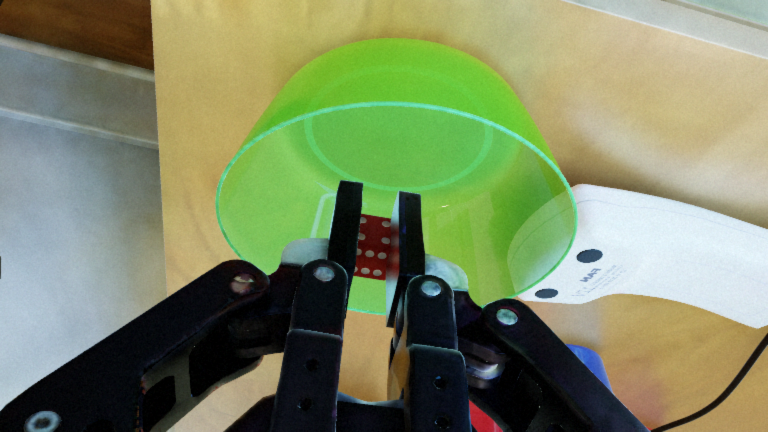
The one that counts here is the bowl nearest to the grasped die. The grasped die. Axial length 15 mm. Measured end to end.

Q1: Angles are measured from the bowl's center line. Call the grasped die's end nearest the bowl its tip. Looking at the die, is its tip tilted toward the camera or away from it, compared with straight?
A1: away

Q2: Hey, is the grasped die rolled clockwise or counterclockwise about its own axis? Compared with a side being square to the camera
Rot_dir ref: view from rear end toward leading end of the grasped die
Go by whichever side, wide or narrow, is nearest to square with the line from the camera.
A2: Clockwise

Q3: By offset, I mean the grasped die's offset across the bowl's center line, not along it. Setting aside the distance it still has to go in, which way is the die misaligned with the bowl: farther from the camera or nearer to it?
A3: Nearer

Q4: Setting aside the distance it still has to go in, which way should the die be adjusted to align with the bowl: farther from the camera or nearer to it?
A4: Farther

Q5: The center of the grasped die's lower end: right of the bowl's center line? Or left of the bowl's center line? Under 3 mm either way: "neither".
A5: Left

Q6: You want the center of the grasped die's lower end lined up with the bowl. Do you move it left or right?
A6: Right

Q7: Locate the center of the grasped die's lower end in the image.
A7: [369, 230]

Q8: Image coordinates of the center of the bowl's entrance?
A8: [394, 235]

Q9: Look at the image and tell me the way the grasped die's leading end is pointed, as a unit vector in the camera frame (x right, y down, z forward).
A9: [0.02, -0.65, 0.76]

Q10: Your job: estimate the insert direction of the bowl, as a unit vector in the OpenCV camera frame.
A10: [0.06, -0.81, 0.58]

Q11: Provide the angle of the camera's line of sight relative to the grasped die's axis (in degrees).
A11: 42°

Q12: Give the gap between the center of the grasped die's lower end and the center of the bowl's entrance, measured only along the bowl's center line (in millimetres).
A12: 3.3 mm

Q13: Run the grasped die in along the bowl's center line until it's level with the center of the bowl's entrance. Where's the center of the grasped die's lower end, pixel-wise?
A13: [370, 222]
